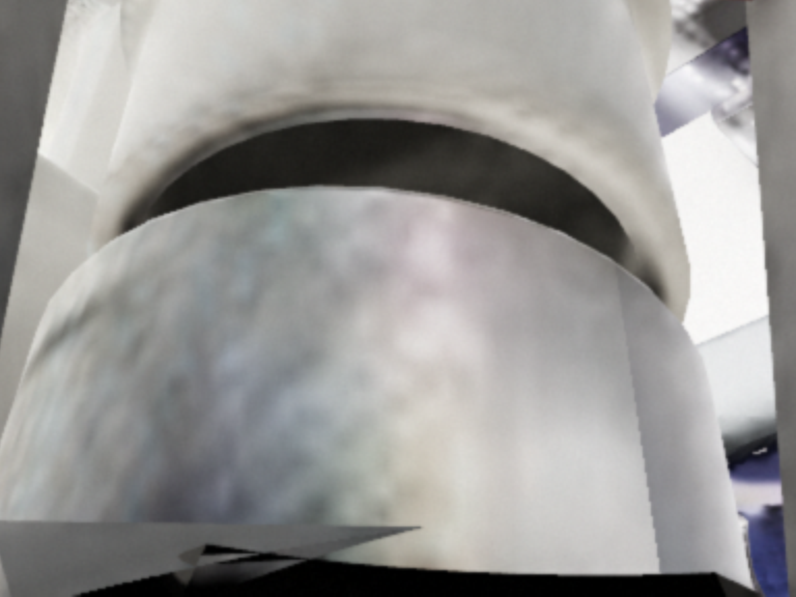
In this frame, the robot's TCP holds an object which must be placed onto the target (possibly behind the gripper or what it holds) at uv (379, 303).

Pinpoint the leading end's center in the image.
x=361, y=409
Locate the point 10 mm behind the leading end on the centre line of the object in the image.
x=355, y=507
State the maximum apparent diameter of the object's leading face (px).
673
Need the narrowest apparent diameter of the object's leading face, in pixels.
377
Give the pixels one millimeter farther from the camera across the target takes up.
6.8
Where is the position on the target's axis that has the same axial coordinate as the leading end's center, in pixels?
x=378, y=329
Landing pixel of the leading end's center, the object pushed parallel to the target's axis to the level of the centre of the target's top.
x=362, y=383
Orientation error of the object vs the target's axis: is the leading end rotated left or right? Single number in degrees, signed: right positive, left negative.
0.7
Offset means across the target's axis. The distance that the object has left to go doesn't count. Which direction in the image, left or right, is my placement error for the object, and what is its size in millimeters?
Left, 1.3 mm
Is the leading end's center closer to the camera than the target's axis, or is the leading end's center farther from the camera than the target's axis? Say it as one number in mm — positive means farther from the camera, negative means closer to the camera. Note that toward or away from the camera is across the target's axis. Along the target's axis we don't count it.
12.9
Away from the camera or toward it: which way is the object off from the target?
away
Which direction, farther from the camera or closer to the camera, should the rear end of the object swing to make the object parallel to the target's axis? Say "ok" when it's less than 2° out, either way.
ok
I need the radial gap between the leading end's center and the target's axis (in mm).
12.9
